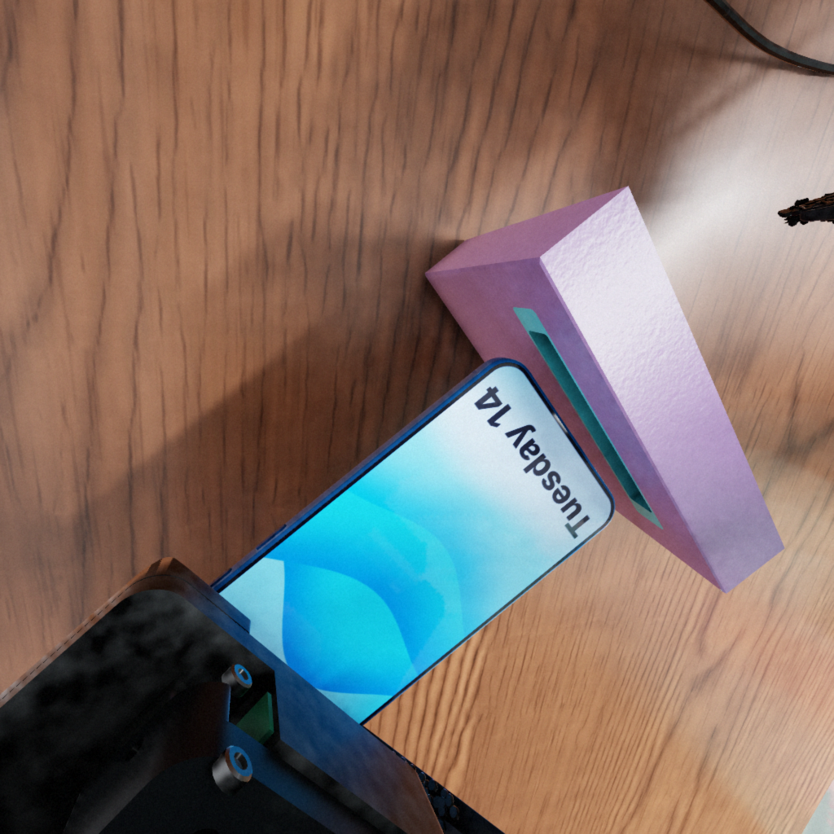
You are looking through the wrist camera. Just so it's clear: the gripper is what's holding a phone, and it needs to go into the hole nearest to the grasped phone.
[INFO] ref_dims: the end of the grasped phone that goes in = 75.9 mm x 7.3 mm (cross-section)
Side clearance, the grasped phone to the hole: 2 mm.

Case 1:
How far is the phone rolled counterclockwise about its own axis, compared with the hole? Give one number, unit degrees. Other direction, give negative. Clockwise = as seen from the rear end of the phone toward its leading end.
5

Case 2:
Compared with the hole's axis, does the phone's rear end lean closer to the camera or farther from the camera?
Closer

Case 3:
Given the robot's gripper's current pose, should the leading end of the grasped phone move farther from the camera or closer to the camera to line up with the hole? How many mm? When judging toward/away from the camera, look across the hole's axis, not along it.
Closer, 4.1 mm

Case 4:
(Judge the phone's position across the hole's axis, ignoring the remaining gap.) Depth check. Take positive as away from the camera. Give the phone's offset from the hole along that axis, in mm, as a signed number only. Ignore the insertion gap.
+4.1

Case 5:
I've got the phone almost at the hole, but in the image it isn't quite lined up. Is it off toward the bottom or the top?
top

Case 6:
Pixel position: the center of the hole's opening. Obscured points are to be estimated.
(594, 428)

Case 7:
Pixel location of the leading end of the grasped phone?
(568, 433)

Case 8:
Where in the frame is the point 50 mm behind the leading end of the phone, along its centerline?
(455, 524)

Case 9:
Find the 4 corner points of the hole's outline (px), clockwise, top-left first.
(527, 330), (546, 334), (653, 513), (630, 498)

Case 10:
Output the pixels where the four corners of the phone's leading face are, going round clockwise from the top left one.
(513, 356), (522, 358), (619, 503), (607, 495)

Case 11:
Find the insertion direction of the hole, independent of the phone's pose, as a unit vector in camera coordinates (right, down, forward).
[0.78, -0.63, -0.02]

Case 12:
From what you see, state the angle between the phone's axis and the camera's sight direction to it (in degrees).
75 degrees

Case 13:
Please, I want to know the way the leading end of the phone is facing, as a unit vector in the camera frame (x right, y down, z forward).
[0.78, -0.63, 0.01]

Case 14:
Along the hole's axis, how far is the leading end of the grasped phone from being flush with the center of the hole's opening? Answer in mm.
6.4 mm

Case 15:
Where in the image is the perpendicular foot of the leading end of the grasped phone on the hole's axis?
(579, 440)

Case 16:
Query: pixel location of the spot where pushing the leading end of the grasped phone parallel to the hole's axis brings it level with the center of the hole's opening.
(583, 421)

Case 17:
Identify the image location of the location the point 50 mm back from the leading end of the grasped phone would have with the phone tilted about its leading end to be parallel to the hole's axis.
(455, 523)
